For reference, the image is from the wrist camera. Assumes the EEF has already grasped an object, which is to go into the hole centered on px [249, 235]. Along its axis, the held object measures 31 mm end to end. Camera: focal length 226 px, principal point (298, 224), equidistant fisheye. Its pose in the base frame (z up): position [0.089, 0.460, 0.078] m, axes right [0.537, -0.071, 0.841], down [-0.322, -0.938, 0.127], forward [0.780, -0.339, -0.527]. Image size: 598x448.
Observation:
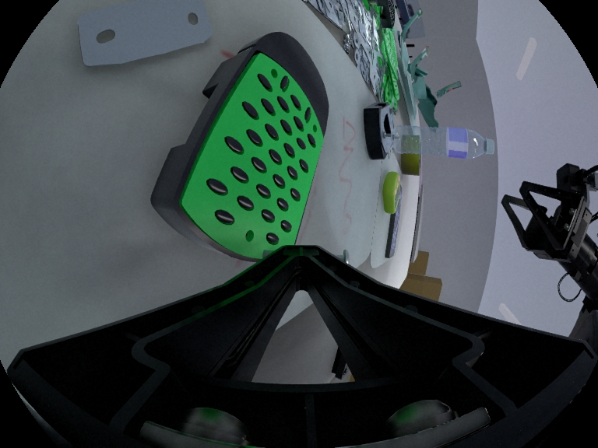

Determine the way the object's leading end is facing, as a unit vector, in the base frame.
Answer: [-0.41, 0.07, -0.91]
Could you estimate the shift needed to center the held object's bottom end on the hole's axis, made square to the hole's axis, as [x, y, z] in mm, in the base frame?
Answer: [-1.6, 7.5, 0.0]
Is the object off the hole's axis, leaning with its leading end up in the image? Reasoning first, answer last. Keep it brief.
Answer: Leading end at (263, 254)
30 mm back along its center line: (346, 260)
If it were straight, that would be at (339, 274)
The difference has a component of 14.5 px up in the image
At about 3.03 px/mm, that's 14.5 / 3.03 = 4.8 mm
Its tail end leans asin(4.8 / 30) = 9° that way, so its leading end points down in the image
Final answer: no
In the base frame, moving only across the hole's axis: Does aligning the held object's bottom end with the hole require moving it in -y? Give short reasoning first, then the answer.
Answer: Move down in the image ≈ -5.5 mm, along [-0.54, -0.84, 0.00]
Move away from the camera ≈ -5.4 mm, along [0.84, -0.54, 0.00]
y: -5.5 × -0.84 + -5.4 × -0.54 = 7.5 mm
Final answer: no
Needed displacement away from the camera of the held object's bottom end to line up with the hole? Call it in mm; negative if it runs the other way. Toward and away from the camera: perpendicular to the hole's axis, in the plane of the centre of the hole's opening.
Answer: -5.4
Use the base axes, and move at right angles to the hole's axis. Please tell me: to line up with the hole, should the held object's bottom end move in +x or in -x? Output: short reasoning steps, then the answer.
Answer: Move down in the image ≈ -5.5 mm, along [-0.54, -0.84, 0.00]
Move away from the camera ≈ -5.4 mm, along [0.84, -0.54, 0.00]
x: -5.5 × -0.54 + -5.4 × 0.84 = -1.6 mm
Final answer: -x
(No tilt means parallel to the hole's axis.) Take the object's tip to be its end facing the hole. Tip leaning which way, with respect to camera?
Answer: Toward the camera.
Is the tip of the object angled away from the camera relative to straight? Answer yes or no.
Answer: no
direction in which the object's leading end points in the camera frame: [-0.99, -0.05, 0.13]
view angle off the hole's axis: 47°
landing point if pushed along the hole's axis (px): (255, 252)
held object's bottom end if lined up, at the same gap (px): (258, 237)
